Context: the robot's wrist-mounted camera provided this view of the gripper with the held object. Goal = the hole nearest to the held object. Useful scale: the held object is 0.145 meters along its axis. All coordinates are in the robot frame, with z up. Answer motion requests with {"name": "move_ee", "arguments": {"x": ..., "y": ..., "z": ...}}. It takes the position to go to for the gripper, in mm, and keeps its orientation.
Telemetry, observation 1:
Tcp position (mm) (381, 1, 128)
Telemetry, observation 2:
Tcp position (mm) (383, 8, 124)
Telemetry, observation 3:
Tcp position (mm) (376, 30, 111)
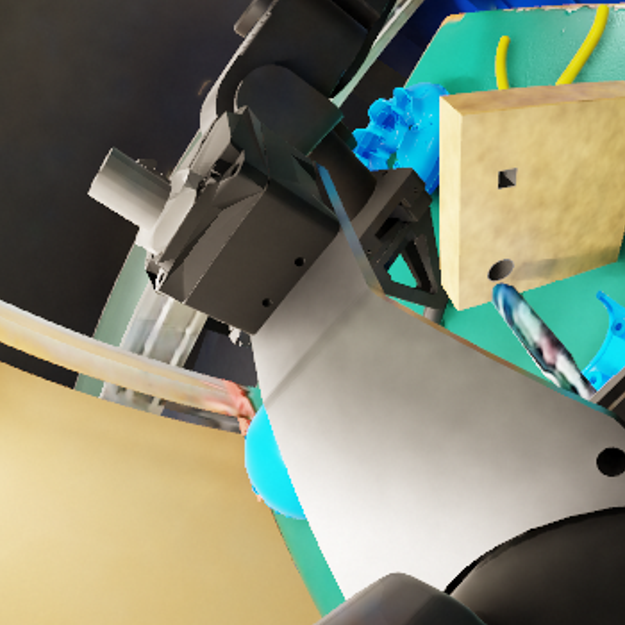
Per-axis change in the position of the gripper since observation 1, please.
(-5, 29, -17)
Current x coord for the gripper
376
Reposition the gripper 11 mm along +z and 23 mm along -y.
{"name": "move_ee", "arguments": {"x": 376, "y": 7, "z": 122}}
